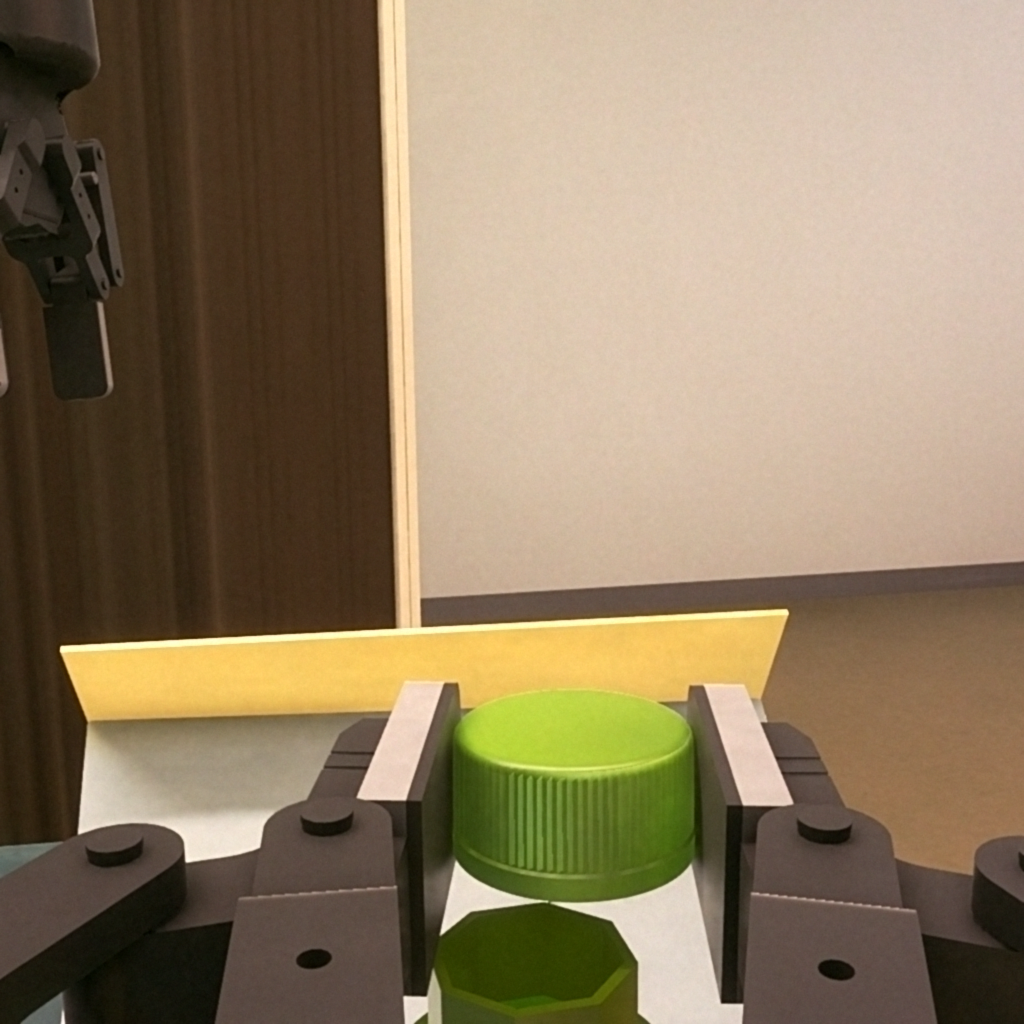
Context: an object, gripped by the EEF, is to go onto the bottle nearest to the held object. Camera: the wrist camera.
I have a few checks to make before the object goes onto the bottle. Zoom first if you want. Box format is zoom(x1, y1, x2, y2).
zoom(330, 484, 870, 1024)
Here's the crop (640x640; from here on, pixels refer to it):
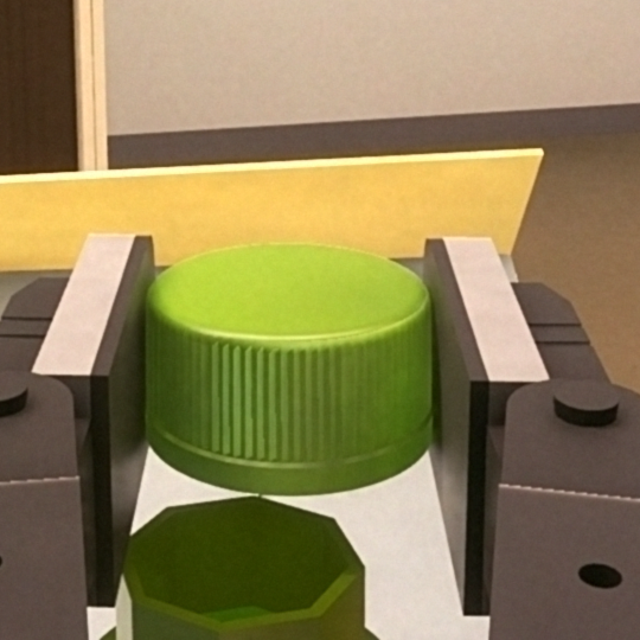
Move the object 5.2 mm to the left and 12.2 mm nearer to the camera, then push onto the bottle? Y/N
Yes. It's already straight, so go ahead.
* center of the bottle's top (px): (238, 557)
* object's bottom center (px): (288, 427)
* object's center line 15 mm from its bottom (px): (287, 292)
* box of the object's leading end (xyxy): [145, 370, 432, 497]
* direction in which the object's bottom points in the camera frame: [0.01, 0.98, 0.18]
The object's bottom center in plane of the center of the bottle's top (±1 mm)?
no
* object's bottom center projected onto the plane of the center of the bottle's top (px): (288, 496)
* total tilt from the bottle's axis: 0°
